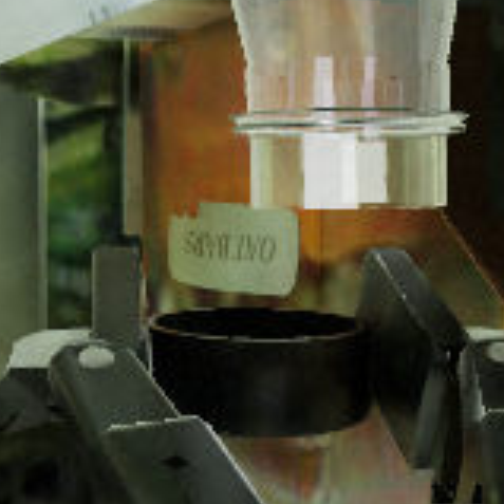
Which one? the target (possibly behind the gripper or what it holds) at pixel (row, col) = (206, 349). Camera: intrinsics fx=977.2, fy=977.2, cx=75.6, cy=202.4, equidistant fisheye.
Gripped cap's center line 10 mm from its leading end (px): (256, 379)
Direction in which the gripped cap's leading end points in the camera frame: [-0.01, -1.00, -0.03]
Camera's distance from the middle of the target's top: 16.7 cm
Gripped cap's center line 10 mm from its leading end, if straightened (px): (256, 379)
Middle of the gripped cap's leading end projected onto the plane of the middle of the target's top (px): (258, 207)
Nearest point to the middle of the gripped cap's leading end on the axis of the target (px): (348, 317)
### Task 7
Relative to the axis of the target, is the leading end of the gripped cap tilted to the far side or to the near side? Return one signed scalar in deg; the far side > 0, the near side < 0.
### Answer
-1
